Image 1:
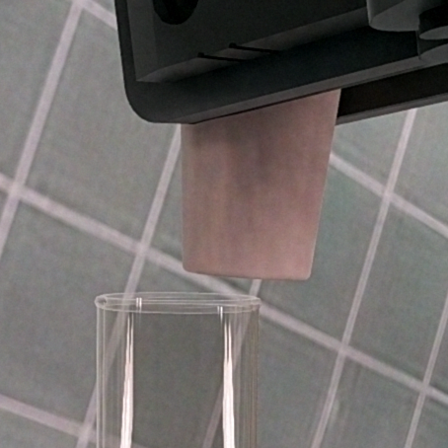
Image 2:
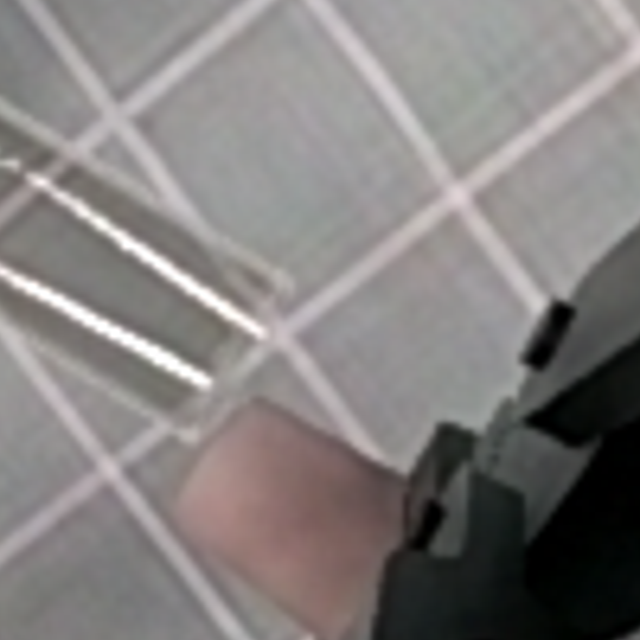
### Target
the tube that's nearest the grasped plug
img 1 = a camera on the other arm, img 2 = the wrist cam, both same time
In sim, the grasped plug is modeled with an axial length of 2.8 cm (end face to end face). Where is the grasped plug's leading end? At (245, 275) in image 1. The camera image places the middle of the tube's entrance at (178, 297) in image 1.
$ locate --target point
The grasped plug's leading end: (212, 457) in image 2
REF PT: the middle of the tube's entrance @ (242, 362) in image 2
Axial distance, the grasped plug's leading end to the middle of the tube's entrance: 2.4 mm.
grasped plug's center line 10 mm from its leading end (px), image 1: (251, 192)
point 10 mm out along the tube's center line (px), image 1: (179, 210)
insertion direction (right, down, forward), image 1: [-0.01, 0.99, 0.12]
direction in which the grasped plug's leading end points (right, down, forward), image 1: [-0.06, 0.99, 0.14]
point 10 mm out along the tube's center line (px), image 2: (328, 414)
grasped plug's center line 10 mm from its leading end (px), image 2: (296, 513)
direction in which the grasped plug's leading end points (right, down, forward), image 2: [-0.82, -0.56, 0.09]
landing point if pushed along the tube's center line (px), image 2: (192, 444)
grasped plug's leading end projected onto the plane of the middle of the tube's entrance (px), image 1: (245, 295)
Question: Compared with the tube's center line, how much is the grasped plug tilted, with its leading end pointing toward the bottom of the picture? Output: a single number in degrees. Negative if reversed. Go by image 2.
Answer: -2.1
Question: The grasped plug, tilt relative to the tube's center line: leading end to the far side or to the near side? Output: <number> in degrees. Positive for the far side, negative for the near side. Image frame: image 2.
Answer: 2.6
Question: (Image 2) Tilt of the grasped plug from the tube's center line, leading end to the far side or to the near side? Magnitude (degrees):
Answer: 2.6 deg to the far side
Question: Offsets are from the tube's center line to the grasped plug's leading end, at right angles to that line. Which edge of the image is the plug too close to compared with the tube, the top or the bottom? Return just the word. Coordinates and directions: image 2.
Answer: bottom
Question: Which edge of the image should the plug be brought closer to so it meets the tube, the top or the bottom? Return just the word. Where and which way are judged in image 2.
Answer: top
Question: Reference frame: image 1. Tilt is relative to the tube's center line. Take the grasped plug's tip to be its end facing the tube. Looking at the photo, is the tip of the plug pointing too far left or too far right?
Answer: It's pointing too far left.
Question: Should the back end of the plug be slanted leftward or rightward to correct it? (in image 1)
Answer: It should be slanted leftward.
